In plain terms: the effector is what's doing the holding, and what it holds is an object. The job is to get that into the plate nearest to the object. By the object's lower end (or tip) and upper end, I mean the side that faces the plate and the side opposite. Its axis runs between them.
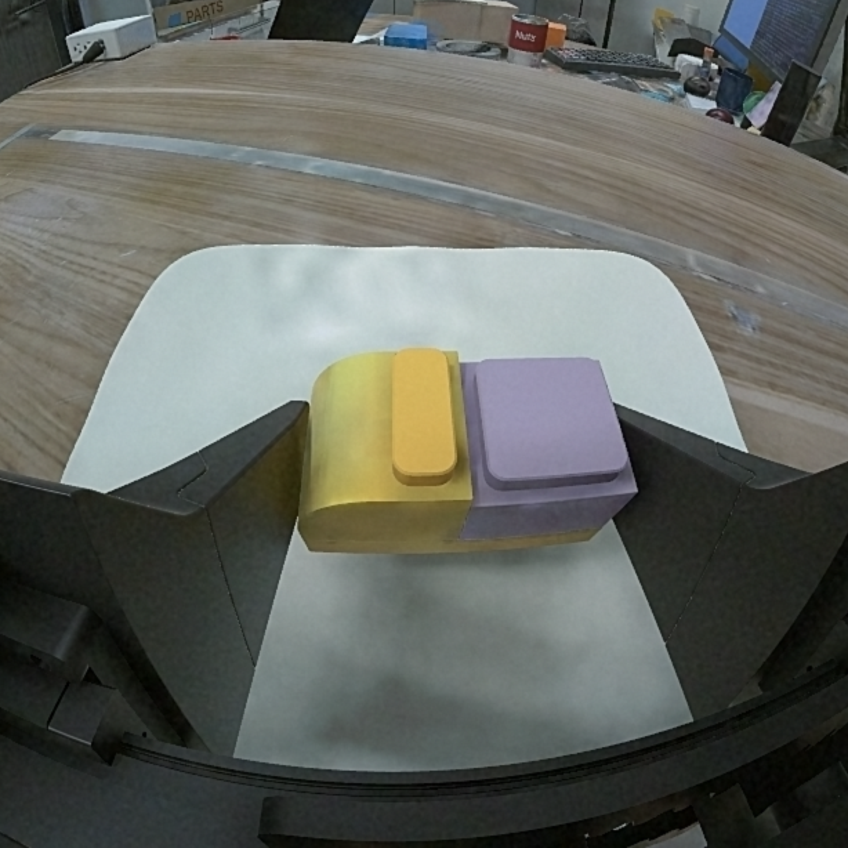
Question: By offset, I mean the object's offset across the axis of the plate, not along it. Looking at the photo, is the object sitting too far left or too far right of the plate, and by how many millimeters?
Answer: Too far right, 7.2 mm
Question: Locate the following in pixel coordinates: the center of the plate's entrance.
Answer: [415, 517]
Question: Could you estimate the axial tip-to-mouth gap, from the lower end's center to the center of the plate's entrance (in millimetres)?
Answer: 11.2
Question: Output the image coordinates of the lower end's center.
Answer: [449, 489]
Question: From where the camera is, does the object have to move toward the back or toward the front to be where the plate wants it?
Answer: front
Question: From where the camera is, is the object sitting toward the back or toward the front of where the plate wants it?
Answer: back
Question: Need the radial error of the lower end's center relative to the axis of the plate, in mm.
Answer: 8.6
